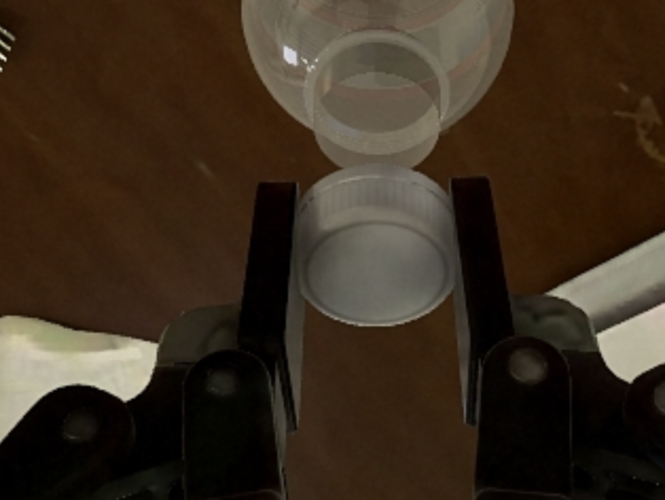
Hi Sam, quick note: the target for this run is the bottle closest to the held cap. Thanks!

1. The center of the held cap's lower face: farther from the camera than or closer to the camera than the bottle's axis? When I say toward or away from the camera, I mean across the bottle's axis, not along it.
Farther
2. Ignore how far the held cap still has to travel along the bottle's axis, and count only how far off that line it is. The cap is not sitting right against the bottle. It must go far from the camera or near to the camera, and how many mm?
Near to the camera, by 4.0 mm.
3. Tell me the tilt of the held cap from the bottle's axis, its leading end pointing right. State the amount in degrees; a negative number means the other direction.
-0.7
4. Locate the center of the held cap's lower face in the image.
[375, 226]
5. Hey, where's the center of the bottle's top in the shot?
[376, 126]
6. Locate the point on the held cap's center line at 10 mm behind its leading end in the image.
[376, 266]
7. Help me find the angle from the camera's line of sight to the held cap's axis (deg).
42.9
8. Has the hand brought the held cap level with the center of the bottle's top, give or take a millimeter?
No
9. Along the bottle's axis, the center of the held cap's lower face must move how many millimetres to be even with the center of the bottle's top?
24.9 mm
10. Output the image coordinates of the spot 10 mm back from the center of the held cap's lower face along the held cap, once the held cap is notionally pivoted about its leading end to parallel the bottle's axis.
[375, 264]
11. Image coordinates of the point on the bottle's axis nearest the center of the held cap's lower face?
[375, 208]
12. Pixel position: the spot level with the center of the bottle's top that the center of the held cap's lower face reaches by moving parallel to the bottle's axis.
[376, 143]
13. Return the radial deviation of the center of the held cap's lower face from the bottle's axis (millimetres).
4.0
